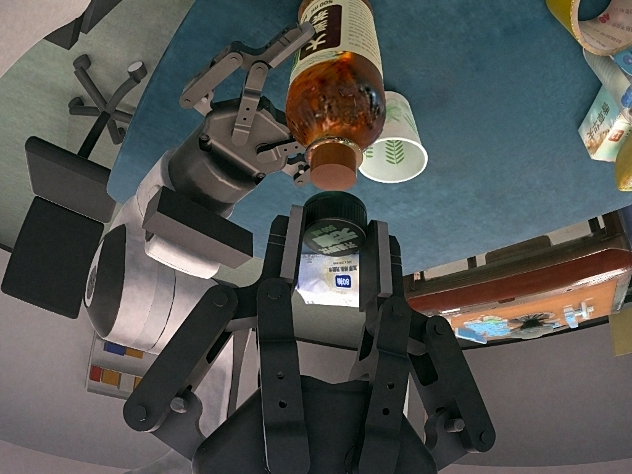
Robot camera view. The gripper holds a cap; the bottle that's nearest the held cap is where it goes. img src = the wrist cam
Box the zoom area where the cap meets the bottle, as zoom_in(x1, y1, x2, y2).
zoom_in(250, 110, 420, 280)
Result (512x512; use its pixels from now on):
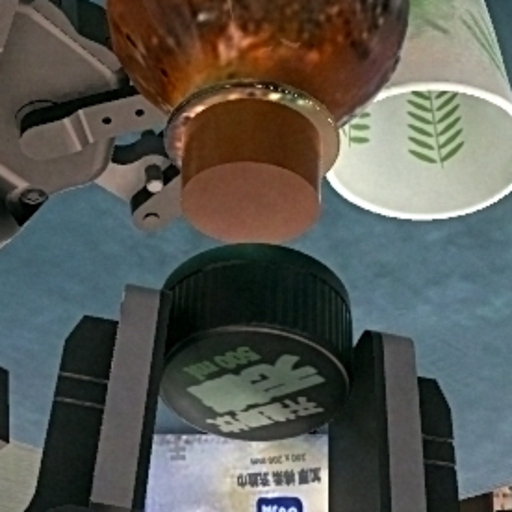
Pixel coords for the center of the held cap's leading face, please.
(255, 308)
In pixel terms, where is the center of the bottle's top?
(249, 206)
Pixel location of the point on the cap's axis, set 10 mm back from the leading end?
(252, 358)
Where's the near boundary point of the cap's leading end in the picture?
(259, 241)
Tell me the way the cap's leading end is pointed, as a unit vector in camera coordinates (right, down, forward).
[0.07, -0.80, 0.59]
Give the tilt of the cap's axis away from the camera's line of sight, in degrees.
49
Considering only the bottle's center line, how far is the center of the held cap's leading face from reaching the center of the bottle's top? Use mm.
24 mm
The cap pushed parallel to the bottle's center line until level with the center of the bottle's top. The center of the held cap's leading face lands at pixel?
(262, 187)
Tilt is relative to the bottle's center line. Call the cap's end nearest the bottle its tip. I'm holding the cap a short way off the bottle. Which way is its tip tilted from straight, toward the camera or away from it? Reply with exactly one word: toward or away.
away
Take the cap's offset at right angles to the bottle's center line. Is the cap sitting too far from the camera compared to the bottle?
No
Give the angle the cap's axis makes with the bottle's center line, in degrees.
10
